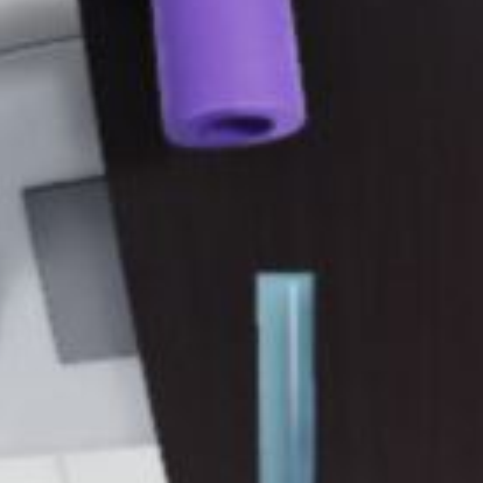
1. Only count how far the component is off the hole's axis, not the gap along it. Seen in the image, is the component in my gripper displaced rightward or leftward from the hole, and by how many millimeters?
Rightward, 4.7 mm
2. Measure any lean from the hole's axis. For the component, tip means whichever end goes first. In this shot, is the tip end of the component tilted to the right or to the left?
It's tilted to the right.
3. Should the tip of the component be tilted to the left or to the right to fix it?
The tip should be tilted to the left.
